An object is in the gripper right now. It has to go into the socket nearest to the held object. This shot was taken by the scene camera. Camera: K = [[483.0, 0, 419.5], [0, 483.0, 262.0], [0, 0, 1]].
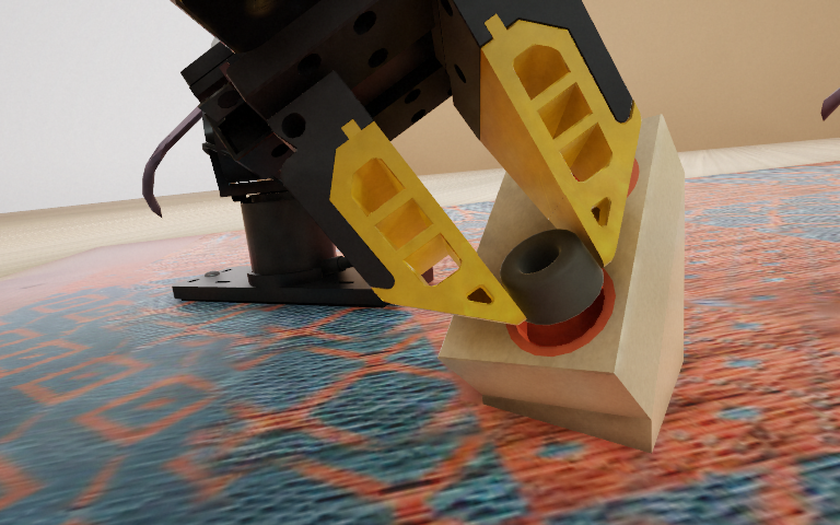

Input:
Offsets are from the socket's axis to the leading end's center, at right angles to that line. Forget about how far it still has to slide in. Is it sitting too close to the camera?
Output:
Yes
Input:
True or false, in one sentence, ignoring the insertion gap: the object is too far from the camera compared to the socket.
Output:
False, it is not too far from the camera.
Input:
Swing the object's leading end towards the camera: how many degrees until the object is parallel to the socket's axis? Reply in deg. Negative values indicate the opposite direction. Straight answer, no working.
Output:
-11
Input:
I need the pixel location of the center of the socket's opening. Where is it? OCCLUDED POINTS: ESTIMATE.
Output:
(556, 304)
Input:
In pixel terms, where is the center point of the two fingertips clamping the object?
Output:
(563, 291)
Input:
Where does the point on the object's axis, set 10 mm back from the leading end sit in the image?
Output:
(543, 266)
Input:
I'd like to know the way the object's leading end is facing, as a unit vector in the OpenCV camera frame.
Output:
[0.54, 0.72, 0.43]
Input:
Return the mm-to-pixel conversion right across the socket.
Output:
3.6
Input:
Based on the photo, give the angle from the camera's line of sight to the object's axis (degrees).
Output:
53°
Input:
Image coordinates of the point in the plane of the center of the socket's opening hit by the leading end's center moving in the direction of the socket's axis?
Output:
(566, 301)
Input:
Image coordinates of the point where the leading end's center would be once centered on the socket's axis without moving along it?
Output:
(549, 295)
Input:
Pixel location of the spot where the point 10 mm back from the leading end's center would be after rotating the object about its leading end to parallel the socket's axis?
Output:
(543, 272)
